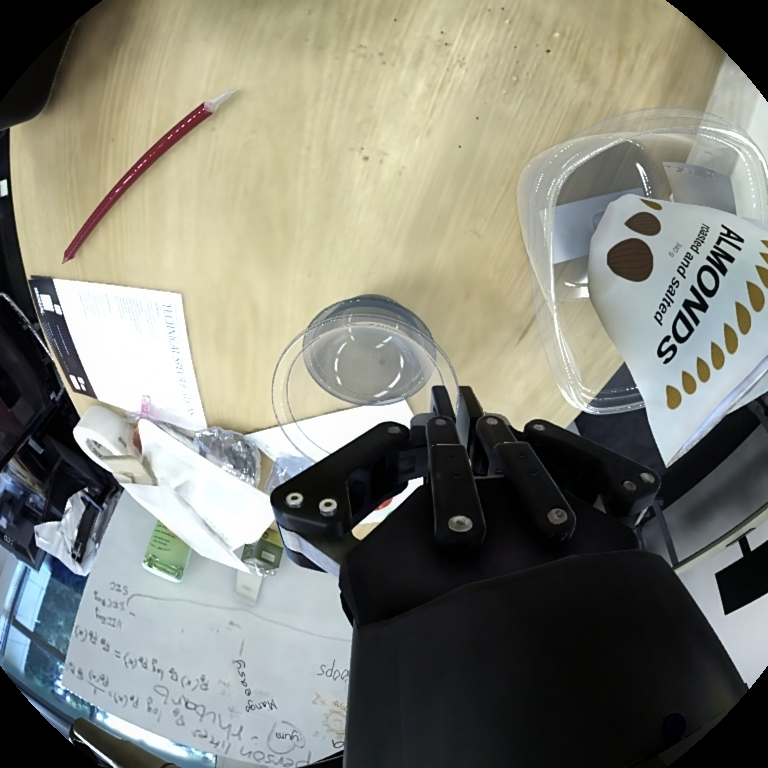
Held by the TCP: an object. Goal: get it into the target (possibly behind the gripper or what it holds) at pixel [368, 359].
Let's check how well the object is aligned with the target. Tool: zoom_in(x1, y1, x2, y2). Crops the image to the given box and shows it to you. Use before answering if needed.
zoom_in(250, 210, 540, 500)
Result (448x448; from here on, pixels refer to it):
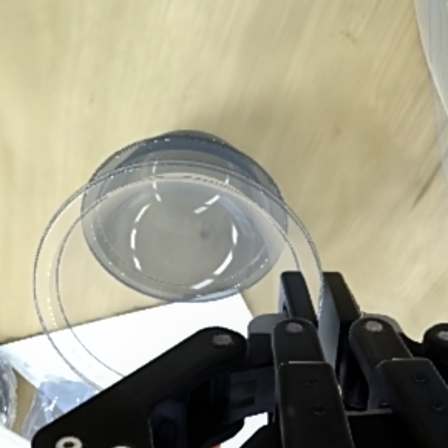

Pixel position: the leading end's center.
(185, 238)

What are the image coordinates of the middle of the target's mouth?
(182, 231)

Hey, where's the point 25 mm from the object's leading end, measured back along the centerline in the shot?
(181, 266)

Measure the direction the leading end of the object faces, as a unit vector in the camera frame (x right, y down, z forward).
[0.03, -0.47, 0.88]

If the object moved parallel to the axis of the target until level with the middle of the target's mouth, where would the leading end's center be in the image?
(189, 211)

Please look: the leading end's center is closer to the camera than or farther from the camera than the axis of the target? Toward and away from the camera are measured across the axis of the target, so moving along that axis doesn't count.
Closer

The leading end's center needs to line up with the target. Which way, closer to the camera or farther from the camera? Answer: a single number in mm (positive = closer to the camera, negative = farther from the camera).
-11.7

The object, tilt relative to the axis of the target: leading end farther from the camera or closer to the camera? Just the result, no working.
Farther

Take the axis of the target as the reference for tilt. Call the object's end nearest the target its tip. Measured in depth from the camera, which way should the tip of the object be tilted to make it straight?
Toward the camera
